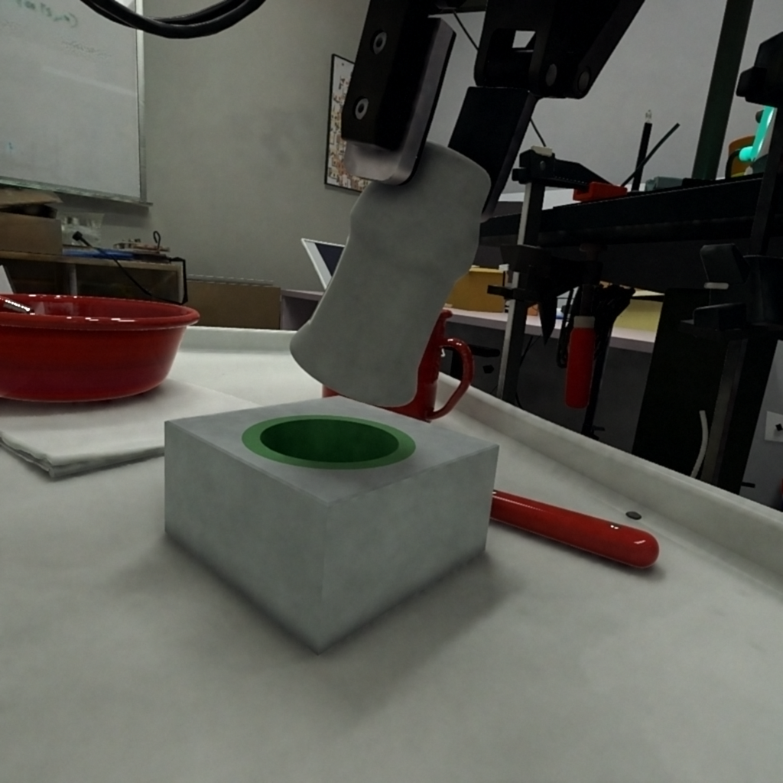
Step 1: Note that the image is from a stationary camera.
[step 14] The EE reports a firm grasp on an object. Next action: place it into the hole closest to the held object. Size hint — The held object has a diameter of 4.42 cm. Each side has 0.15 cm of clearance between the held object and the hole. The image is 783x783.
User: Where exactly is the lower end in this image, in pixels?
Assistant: (352, 369)
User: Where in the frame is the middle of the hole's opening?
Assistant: (330, 438)
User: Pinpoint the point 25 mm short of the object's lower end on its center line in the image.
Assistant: (383, 301)
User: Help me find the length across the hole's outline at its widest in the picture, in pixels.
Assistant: 139
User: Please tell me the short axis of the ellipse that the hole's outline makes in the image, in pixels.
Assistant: 43
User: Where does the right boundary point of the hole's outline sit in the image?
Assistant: (398, 442)
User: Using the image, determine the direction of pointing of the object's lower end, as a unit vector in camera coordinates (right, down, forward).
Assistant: [-0.41, 0.83, 0.38]
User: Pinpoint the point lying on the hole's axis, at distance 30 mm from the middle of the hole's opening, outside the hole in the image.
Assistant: (336, 351)
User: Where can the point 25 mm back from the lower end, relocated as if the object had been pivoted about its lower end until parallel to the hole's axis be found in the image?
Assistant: (358, 293)
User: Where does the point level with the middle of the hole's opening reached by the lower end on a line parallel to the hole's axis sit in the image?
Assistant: (347, 441)
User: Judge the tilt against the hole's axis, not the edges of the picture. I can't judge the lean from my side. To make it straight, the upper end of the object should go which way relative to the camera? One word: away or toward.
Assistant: away
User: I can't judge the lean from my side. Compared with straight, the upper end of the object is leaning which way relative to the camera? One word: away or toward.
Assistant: toward
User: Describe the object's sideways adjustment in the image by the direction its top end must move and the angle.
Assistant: Left, 18.2°
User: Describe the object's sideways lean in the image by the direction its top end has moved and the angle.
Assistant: Right, 18.2°
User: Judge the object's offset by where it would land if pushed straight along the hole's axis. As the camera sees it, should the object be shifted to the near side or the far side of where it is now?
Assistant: the far side
